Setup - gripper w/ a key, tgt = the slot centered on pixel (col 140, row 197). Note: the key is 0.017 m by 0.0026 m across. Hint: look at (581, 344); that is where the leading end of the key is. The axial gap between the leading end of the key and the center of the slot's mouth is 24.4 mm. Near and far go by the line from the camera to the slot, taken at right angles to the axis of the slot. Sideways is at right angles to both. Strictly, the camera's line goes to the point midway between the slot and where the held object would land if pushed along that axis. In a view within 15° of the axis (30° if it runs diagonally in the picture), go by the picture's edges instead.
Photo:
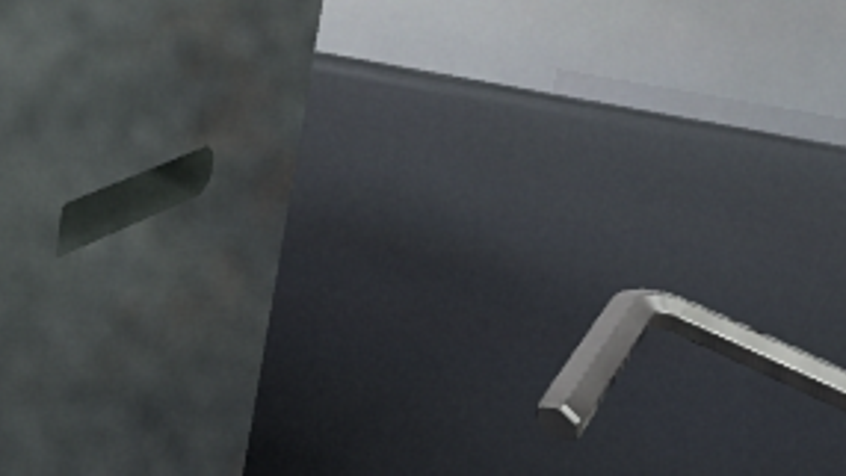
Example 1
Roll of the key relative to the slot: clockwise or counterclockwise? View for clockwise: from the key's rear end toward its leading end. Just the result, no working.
Counterclockwise
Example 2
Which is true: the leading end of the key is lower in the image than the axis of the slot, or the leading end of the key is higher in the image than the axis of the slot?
Higher
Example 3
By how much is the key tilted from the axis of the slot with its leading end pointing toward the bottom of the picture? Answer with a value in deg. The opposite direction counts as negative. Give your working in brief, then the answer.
Leading end at (581, 344)
10 mm back along its center line: (775, 440)
If it were straight, that would be at (775, 436)
The difference has a component of 3.1 px toward the bottom of the picture
At about 17.03 px/mm, that's 3.1 / 17.03 = 0.2 mm
Its rear end leans asin(0.2 / 10) = 1° that way, so its leading end points toward the top of the picture
Answer: -1
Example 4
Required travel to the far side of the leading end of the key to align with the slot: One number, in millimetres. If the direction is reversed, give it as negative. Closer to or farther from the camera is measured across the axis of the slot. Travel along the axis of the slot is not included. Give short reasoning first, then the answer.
Leading end at (581, 344), slot at (140, 197)
Gap along the axis ≈ 24.4 mm
Pushed straight in, it lands at (240, 183)
Its miss has a component of 86.4 px to the far side
Scale that way ≈ 6.36 px/mm
Offset = 86.4 / 6.36 = 13.6 mm
Answer: -13.6
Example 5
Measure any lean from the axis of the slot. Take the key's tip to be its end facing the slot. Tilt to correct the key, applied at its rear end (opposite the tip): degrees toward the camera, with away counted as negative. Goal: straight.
5°
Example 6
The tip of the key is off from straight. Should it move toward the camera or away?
away
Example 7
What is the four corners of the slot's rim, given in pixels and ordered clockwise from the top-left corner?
(62, 204), (216, 141), (208, 190), (55, 259)
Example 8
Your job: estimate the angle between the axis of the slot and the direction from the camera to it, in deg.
62
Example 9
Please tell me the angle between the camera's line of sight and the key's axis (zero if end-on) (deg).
83
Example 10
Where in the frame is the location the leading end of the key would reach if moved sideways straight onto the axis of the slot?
(497, 382)
